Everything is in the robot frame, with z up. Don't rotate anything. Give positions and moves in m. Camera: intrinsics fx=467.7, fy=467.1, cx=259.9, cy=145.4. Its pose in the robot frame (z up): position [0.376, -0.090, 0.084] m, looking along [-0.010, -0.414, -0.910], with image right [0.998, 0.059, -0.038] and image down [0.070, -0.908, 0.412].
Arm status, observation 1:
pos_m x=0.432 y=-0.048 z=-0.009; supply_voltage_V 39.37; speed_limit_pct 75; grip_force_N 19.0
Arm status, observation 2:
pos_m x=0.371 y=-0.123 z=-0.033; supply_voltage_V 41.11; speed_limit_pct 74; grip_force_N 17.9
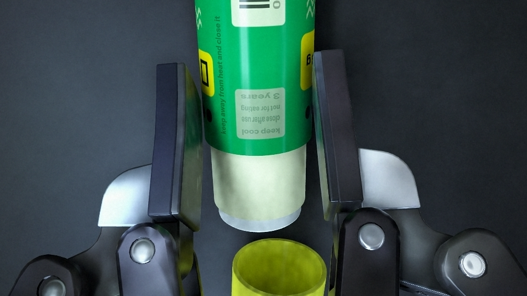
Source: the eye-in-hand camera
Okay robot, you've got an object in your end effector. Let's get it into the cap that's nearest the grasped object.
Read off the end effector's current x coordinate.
0.371

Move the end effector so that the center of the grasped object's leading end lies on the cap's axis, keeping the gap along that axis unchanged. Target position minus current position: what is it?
x=0.008 y=0.000 z=-0.002

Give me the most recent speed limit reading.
74%
